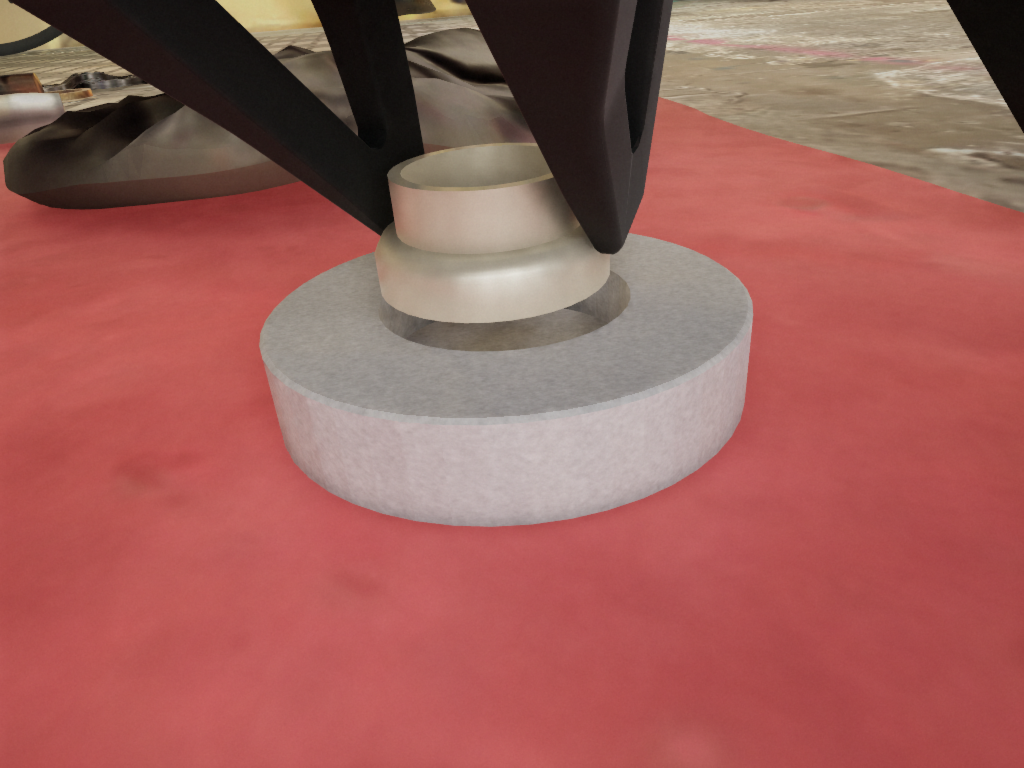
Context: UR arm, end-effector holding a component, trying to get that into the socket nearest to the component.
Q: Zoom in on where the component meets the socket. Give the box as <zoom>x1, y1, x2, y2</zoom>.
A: <zoom>210, 0, 710, 500</zoom>
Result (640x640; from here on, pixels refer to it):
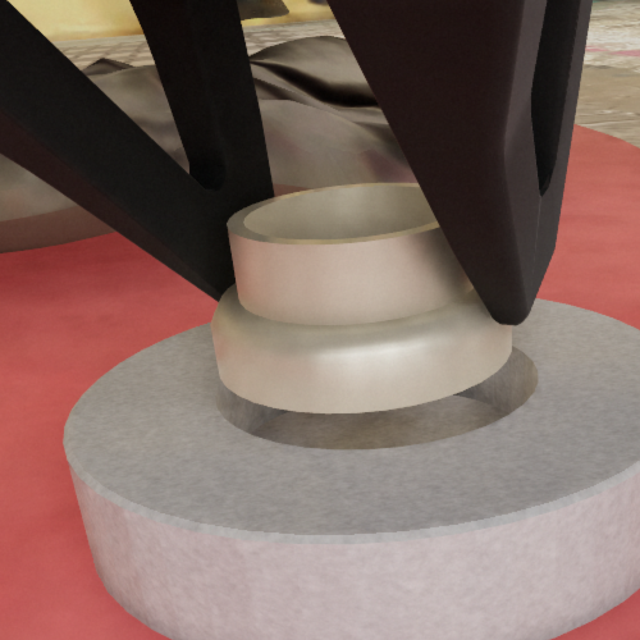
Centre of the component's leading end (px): (364, 350)
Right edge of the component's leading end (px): (510, 337)
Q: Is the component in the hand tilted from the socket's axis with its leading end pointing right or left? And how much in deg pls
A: Right, 1°
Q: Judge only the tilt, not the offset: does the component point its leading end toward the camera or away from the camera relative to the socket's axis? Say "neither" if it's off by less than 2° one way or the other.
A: neither
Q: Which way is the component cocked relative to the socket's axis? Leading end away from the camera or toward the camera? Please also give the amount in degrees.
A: Away, 1°
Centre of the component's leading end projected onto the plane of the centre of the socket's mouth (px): (367, 384)
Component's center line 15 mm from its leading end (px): (353, 235)
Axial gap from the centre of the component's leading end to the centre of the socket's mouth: 5 mm
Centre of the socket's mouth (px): (376, 378)
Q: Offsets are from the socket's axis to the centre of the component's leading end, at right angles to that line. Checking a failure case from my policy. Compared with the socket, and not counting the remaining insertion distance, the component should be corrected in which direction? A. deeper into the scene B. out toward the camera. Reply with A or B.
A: A
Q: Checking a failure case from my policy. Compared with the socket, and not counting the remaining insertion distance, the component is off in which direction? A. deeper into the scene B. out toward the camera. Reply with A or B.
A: B
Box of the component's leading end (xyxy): [219, 303, 511, 413]
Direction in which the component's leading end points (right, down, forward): [0.08, 0.87, 0.50]
